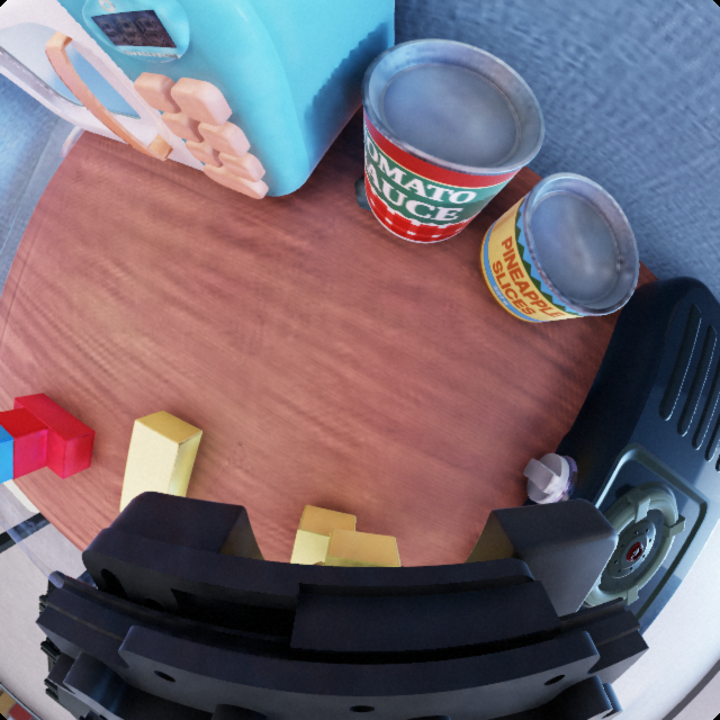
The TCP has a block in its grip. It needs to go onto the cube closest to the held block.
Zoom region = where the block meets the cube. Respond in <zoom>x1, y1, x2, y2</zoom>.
<zoom>250, 470, 460, 680</zoom>
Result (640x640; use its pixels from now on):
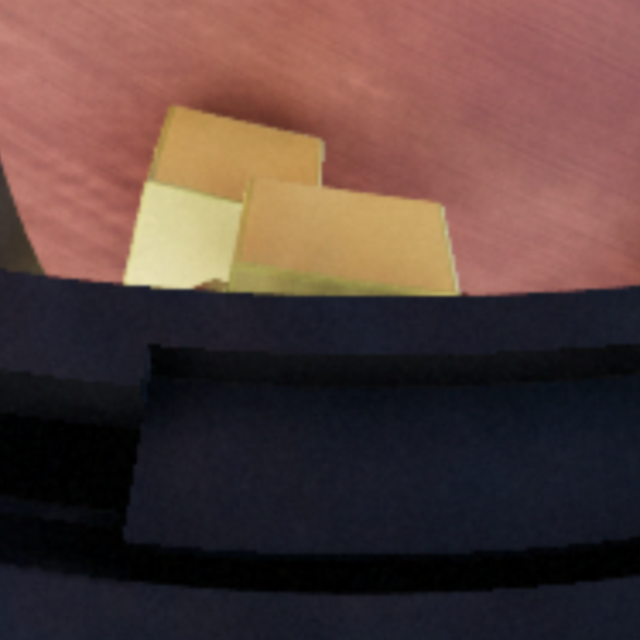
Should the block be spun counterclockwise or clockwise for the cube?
Clockwise
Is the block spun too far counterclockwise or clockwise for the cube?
Counterclockwise
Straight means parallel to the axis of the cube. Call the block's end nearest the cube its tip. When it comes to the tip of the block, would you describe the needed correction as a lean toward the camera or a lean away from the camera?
Toward
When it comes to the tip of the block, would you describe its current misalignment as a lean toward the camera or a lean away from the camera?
Away
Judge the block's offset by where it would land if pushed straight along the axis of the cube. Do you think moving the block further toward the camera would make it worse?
Yes
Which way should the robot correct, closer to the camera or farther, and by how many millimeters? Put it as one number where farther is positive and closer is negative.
+7 mm
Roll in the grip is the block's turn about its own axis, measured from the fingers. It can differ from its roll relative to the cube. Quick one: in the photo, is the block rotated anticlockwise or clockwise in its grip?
It's rotated clockwise in its grip.
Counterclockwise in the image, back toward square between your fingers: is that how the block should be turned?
Yes
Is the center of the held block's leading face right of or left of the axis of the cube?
right
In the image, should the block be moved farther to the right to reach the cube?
No
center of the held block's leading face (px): [329, 266]
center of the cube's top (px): [215, 272]
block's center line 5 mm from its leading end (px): [329, 281]
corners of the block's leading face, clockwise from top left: [246, 172], [443, 201], [408, 350], [220, 324]
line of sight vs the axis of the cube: 36 degrees
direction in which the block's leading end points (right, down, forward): [0.00, 0.06, 1.00]
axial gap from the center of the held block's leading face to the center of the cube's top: 5 mm
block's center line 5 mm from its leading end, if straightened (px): [329, 284]
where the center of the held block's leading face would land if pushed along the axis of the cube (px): [329, 248]
